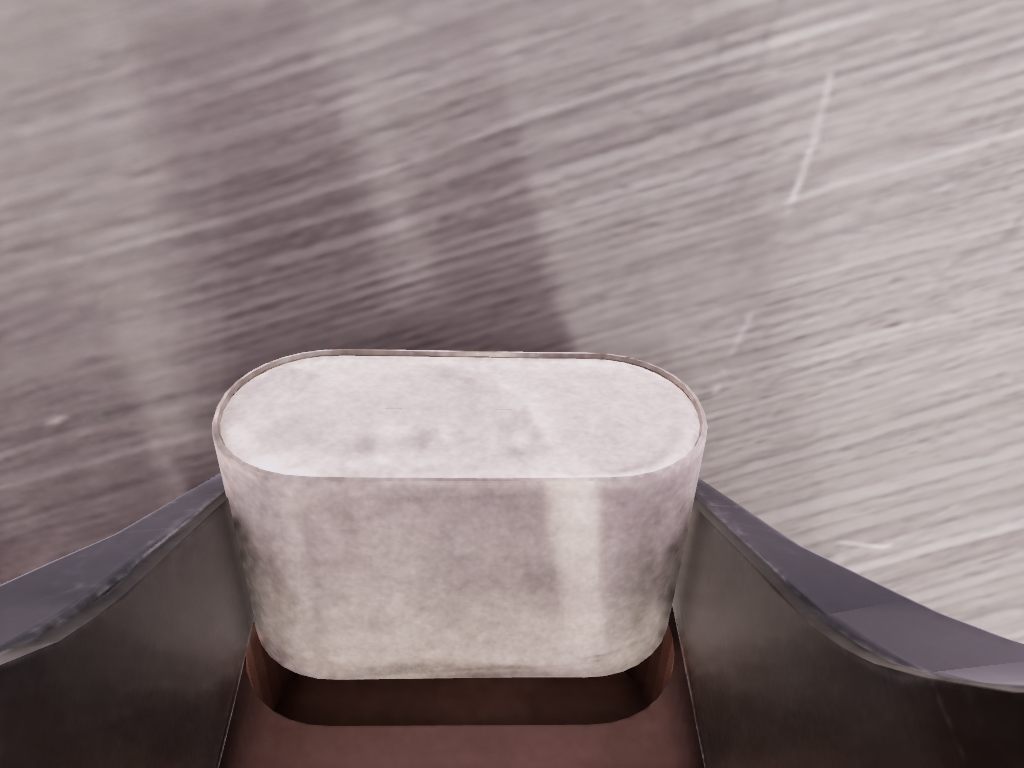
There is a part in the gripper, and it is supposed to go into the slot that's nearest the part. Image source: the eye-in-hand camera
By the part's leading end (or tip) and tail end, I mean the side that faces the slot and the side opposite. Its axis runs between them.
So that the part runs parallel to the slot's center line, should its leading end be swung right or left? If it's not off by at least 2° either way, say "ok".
ok
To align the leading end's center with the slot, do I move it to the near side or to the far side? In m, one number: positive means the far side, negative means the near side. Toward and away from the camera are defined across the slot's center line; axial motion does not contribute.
-0.0030
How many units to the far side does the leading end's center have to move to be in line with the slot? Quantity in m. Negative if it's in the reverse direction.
-0.0030
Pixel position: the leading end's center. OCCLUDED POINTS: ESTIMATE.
[464, 603]
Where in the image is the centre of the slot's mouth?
[462, 636]
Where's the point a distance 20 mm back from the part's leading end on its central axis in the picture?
[463, 521]
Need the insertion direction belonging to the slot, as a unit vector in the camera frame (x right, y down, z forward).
[-0.03, 0.82, 0.56]
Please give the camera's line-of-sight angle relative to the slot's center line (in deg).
39.0
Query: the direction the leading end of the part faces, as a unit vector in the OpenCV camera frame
[-0.03, 0.82, 0.57]
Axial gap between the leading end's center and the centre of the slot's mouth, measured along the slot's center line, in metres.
0.0052 m
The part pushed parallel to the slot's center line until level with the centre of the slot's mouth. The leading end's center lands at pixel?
[464, 623]
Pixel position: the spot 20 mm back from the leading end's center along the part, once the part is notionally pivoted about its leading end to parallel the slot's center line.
[463, 520]
